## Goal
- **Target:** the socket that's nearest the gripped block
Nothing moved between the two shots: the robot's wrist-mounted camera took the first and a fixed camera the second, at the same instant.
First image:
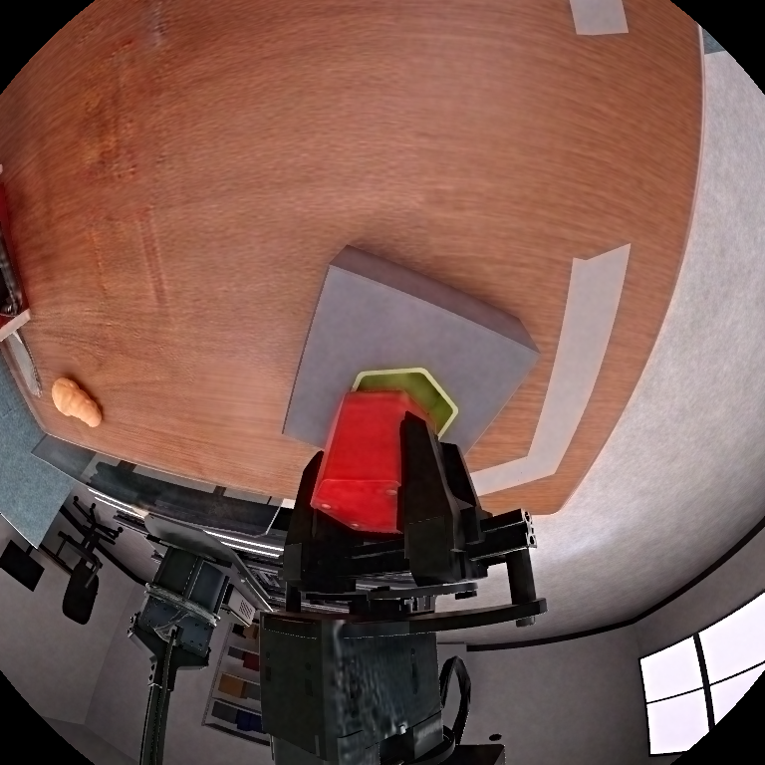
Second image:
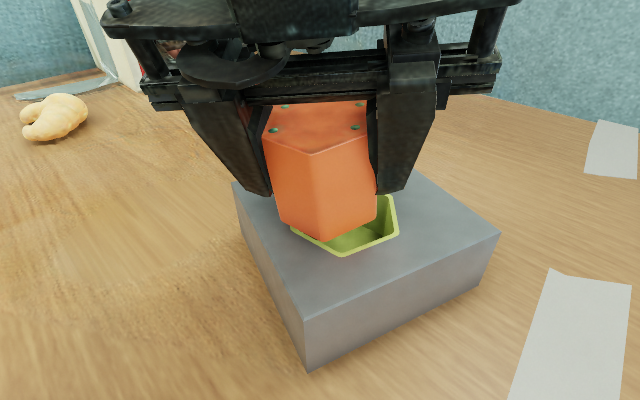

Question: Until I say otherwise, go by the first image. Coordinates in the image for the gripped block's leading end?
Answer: (382, 425)
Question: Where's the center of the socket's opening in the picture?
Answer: (398, 414)
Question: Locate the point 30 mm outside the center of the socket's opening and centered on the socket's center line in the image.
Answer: (394, 470)
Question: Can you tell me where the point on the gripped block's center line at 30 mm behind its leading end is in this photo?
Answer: (373, 488)
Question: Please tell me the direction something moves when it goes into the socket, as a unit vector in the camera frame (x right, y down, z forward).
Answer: [0.09, -0.57, 0.81]
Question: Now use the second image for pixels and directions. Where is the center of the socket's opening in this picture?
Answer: (343, 212)
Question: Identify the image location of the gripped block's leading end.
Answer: (327, 201)
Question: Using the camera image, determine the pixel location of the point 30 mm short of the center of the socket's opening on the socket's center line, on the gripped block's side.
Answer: (345, 149)
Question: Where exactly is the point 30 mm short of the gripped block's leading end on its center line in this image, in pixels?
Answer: (320, 139)
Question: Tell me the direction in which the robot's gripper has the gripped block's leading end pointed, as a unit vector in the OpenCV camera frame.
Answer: [0.10, 0.74, 0.66]
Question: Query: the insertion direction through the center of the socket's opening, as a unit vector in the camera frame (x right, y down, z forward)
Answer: [0.01, 0.79, 0.61]
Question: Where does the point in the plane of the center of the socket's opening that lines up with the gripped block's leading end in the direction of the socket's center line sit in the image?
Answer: (327, 209)
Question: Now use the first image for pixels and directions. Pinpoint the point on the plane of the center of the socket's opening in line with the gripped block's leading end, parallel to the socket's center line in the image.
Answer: (383, 419)
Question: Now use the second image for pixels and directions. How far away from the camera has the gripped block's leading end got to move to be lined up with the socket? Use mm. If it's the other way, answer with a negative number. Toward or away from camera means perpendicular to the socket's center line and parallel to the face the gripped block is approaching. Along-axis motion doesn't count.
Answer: -2
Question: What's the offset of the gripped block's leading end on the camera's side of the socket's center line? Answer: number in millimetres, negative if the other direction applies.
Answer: -2
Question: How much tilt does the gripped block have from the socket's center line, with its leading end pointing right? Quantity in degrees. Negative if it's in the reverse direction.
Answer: 4.9
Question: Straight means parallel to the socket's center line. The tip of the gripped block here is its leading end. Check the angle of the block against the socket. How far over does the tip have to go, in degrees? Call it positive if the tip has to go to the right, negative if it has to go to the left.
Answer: -4.9°
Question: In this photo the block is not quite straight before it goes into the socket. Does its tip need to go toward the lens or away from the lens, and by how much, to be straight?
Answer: Toward the lens, 4.3°
